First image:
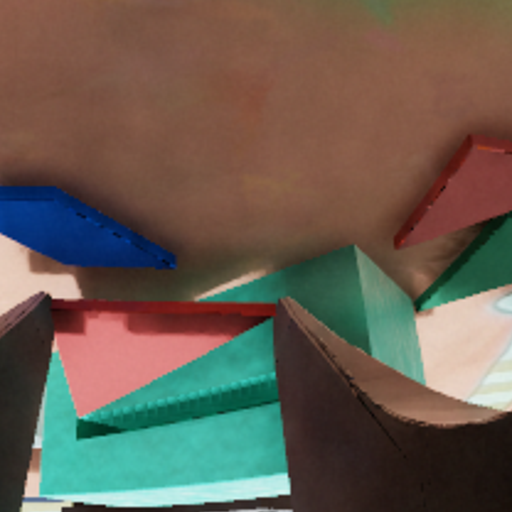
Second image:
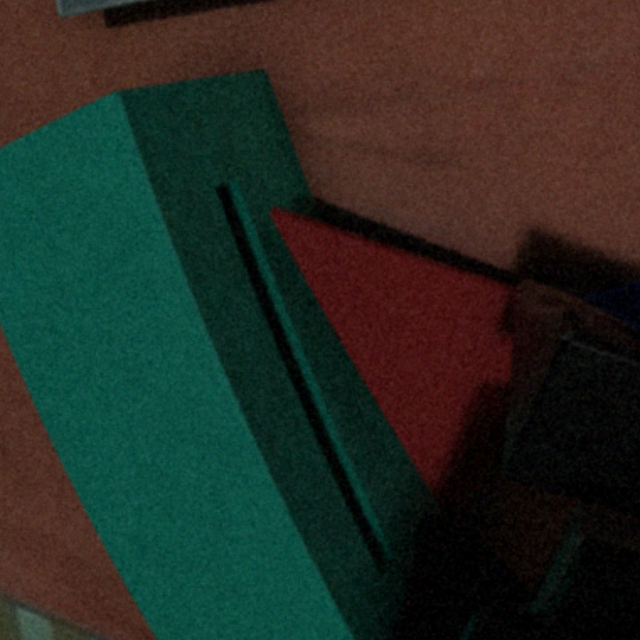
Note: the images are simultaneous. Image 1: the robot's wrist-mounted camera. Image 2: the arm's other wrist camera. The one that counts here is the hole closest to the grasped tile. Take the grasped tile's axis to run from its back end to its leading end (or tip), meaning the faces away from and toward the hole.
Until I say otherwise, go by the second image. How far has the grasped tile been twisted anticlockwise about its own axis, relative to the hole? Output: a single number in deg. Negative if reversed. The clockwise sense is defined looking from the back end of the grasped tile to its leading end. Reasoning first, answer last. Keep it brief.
Across its leading end, its midline runs from [271, 211] to [456, 526]
Matched to the hole, that would run from [278, 204] to [455, 541]
So it's rolled about 9° anticlockwise
=> +9
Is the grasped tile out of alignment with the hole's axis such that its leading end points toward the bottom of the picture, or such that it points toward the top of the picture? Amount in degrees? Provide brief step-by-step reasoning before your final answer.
Leading end at [368, 383]
30 mm back along its center line: [497, 328]
If it were straight, that would be at [499, 350]
The difference has a component of 22.1 px toward the top of the picture
At about 4.92 px/mm, that's 22.1 / 4.92 = 4.5 mm
Its back end leans asin(4.5 / 30) = 9° that way, so its leading end points toward the bottom of the picture
=> down, 9 degrees
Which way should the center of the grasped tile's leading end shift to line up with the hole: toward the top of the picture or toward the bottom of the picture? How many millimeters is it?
up, 1.9 mm
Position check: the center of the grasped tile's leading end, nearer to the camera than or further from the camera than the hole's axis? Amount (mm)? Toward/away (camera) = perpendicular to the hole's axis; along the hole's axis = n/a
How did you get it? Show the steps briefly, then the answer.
The second image: leading end at [368, 383], hole at [307, 389]
The first image: leading end at [164, 369], hole at [168, 411]
Let g be the gap along the axis, d the offset away from the second image's camera, and s the offset downward in the second image
s ≈ 1.9 mm
In the second image it looks 12.8 mm out along the axis: 0.86 g + 0.5 d = 12.8
In the first image it looks -11.8 mm across the axis (down is positive): -1.0 d - 0.05 s = -11.8
Solving: g = 8.1 mm, d = 11.7 mm
=> further, 11.7 mm
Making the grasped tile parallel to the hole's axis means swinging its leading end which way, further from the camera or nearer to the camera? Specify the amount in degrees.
further, 9 degrees
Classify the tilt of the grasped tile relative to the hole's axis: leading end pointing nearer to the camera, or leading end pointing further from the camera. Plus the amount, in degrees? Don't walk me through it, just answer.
nearer, 9 degrees
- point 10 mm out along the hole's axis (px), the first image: [146, 405]
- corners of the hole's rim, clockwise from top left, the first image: [77, 417], [293, 367], [295, 398], [75, 440]
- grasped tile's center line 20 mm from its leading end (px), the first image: [114, 341]
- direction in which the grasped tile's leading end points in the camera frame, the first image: [0.71, 0.49, 0.51]
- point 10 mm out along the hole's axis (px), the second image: [349, 378]
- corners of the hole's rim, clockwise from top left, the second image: [214, 186], [235, 178], [394, 557], [382, 579]
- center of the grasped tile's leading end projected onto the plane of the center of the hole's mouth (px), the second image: [336, 391]
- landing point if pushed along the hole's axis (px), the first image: [181, 375]
